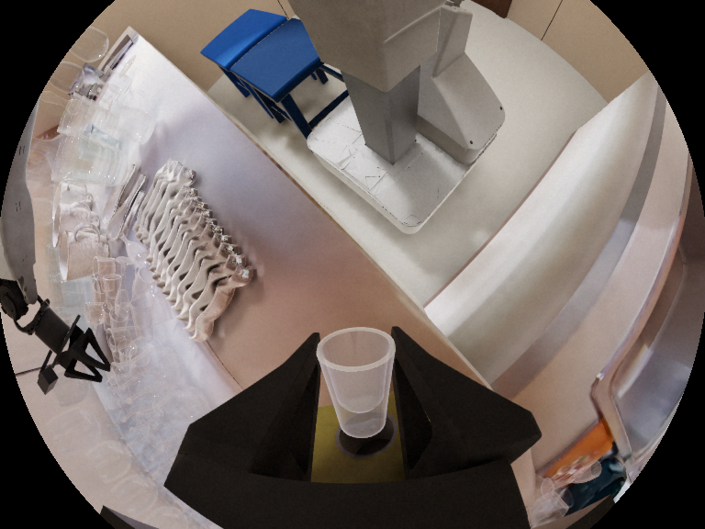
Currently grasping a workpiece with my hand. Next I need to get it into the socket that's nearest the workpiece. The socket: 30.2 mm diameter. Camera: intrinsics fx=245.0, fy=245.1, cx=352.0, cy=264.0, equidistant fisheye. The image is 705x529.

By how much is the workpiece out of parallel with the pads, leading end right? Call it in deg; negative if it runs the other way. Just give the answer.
4

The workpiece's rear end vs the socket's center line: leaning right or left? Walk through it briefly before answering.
Leading end at [362, 421]
50 mm back along its center line: [355, 346]
If it were straight, that would be at [333, 351]
The difference has a component of 22.5 px right
At about 2.34 px/mm, that's 22.5 / 2.34 = 9.6 mm
Its rear end leans asin(9.6 / 50) = 11° that way, so its leading end points left
Answer: Right

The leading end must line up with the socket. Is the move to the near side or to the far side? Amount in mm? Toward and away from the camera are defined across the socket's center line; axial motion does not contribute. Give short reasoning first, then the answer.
Leading end at [362, 421], socket at [366, 432]
Gap along the axis ≈ 5.7 mm
Pushed straight in, it lands at [365, 427]
Its miss has a component of 4.9 px to the far side
Scale that way ≈ 1.35 px/mm
Offset = 4.9 / 1.35 = 3.6 mm
Answer: 3.6 mm to the near side
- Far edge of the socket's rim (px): [358, 414]
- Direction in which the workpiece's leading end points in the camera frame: [0.08, 0.97, 0.23]
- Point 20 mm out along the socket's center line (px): [356, 410]
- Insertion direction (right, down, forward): [0.27, 0.93, 0.24]
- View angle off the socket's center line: 38 degrees
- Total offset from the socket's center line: 3.7 mm
